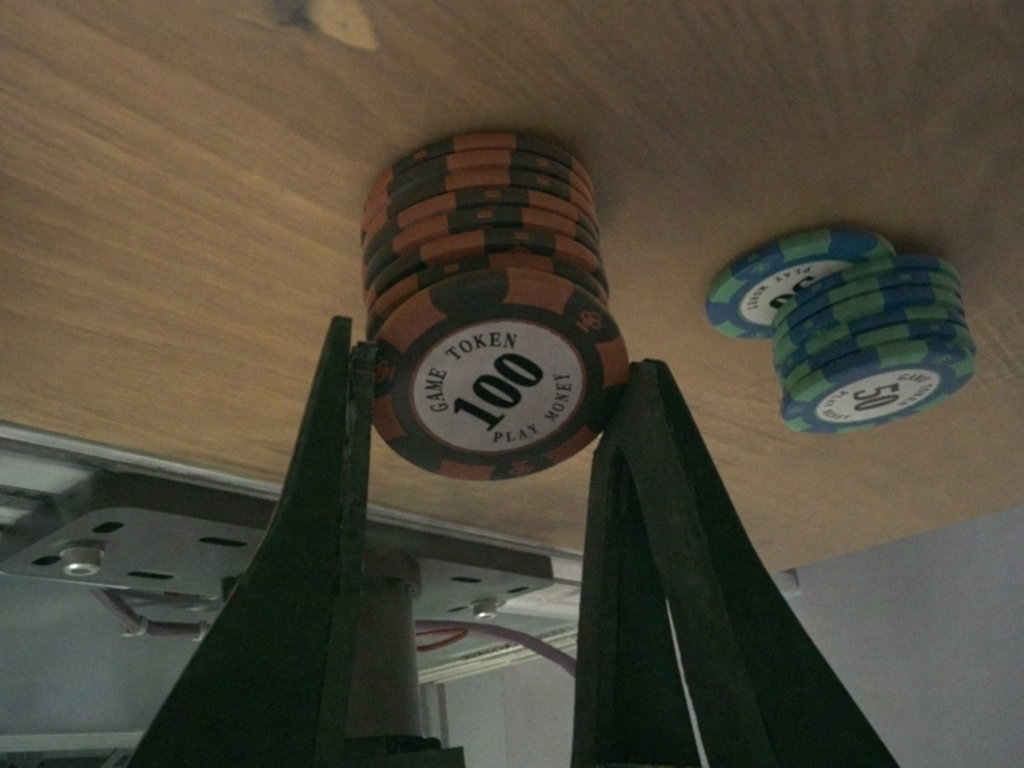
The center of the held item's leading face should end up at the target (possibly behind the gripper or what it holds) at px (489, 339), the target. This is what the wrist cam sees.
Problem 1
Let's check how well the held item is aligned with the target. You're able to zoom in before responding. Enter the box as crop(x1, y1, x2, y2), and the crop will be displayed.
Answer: crop(280, 160, 780, 660)
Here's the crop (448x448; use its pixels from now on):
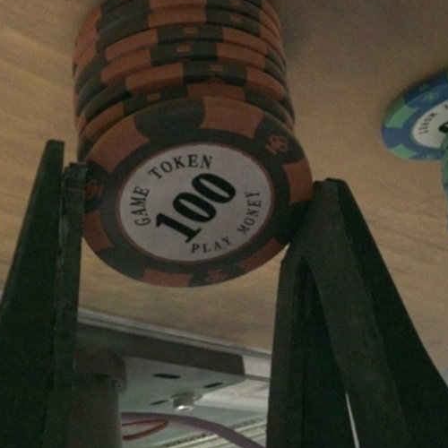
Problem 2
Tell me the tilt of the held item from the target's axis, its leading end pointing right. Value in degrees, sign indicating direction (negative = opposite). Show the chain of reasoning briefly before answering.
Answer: Leading end at (193, 194)
10 mm back along its center line: (201, 234)
If it were straight, that would be at (200, 248)
The difference has a component of 1.9 px right
At about 6.2 px/mm, that's 1.9 / 6.2 = 0.3 mm
Its back end leans asin(0.3 / 10) = 2° that way, so its leading end points left
Answer: -2
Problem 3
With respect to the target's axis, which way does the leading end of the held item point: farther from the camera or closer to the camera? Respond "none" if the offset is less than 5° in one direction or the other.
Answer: farther
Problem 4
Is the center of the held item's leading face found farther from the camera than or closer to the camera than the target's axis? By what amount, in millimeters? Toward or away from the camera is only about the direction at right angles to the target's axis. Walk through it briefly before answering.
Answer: Leading end at (193, 194), target at (187, 160)
Gap along the axis ≈ 10.0 mm
Pushed straight on, it lands at (187, 143)
Its miss has a component of 17.6 px closer to the camera
Scale that way ≈ 2.74 px/mm
Offset = 17.6 / 2.74 = 6.4 mm
Answer: closer, 6.4 mm
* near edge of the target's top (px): (179, 101)
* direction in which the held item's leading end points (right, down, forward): [-0.13, -0.65, 0.75]
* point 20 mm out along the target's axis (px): (201, 263)
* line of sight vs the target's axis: 62°
